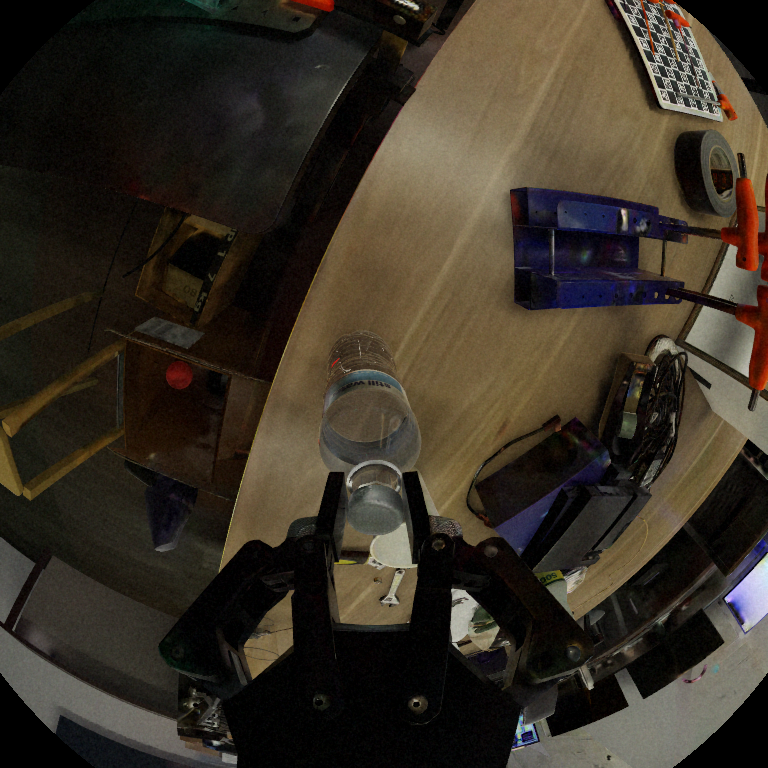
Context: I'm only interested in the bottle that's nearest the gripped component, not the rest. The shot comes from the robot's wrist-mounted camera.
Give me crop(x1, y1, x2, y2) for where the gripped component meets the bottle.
crop(320, 450, 420, 550)
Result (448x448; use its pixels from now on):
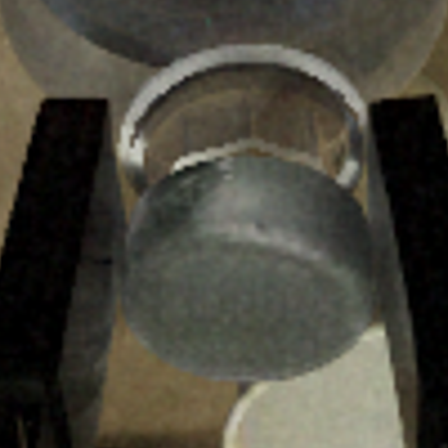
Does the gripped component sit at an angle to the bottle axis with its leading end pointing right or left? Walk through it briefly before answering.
Leading end at [248, 238]
10 mm back along its center line: [249, 312]
If it were straight, that would be at [255, 308]
The difference has a component of 6.5 px left
At about 9.91 px/mm, that's 6.5 / 9.91 = 0.7 mm
Its tail end leans asin(0.7 / 10) = 4° that way, so its leading end points right
Final answer: Right
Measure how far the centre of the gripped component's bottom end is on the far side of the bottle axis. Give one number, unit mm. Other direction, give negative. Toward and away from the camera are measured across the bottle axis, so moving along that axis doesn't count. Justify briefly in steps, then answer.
Leading end at [248, 238], bottle at [246, 207]
Gap along the axis ≈ 8.0 mm
Pushed straight on, it lands at [243, 186]
Its miss has a component of 21.1 px towards the camera
Scale that way ≈ 6.24 px/mm
Offset = 21.1 / 6.24 = 3.4 mm
Final answer: -3.4
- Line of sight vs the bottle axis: 46°
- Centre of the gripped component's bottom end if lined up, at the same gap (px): [251, 259]
